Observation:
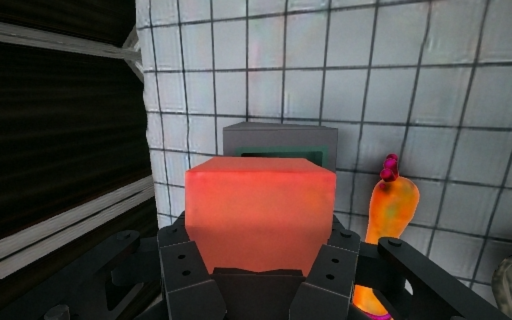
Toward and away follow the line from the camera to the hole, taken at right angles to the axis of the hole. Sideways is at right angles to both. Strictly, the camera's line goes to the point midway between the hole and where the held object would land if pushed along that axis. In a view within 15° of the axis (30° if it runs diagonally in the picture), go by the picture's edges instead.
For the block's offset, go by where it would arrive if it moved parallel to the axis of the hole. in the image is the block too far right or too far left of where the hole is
too far left
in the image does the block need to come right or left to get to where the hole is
right
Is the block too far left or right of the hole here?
left
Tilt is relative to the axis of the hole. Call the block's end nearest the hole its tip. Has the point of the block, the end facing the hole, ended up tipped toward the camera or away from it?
Away from it
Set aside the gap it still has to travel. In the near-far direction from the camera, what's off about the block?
It's too near the camera.
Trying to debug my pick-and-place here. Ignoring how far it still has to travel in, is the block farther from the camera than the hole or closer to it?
Closer
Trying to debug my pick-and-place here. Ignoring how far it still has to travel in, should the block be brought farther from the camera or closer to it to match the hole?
Farther
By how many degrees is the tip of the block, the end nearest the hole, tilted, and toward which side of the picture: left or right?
5° to the right
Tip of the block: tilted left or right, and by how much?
Right by 5°
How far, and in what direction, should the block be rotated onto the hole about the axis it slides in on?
2 degrees counterclockwise
